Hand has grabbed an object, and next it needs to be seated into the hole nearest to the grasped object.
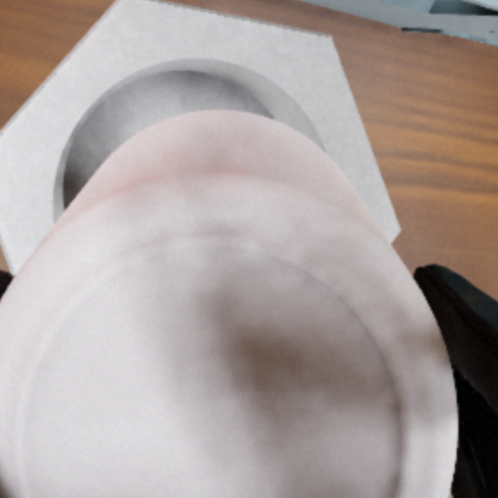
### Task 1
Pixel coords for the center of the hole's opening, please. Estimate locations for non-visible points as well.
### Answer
(198, 199)
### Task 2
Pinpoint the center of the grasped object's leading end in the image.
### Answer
(219, 263)
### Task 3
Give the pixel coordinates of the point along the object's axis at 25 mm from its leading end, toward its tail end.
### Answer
(218, 290)
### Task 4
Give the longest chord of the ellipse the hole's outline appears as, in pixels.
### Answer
287
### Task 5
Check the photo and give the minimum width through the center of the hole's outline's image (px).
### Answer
278
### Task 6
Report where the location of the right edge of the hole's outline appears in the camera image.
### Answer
(333, 196)
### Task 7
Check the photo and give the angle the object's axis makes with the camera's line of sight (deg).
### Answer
13
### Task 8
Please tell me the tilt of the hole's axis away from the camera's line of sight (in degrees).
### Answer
11
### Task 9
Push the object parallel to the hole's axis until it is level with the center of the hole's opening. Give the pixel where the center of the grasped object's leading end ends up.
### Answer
(206, 247)
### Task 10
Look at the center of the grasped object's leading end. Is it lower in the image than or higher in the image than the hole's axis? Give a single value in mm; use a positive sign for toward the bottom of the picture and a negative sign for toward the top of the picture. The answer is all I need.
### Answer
13.5
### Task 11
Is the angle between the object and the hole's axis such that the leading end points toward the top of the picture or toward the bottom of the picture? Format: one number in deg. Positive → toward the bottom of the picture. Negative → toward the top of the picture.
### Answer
0
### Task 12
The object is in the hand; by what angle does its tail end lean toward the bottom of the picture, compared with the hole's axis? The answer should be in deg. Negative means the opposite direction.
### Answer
0
